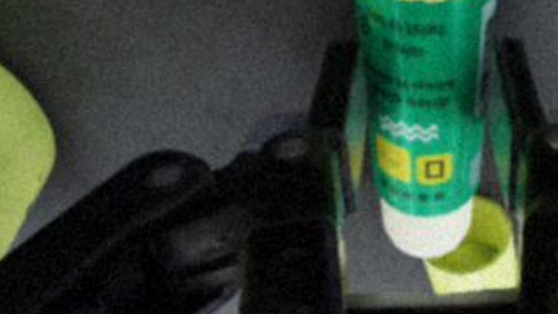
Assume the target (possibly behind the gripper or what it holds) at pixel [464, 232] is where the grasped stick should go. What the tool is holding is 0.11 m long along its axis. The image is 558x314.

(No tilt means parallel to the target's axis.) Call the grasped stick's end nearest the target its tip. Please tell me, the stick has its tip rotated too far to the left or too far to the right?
Too far to the left.

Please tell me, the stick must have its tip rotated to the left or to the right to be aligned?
To the right.

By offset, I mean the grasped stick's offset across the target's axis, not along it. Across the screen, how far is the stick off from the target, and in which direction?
10.7 mm to the left
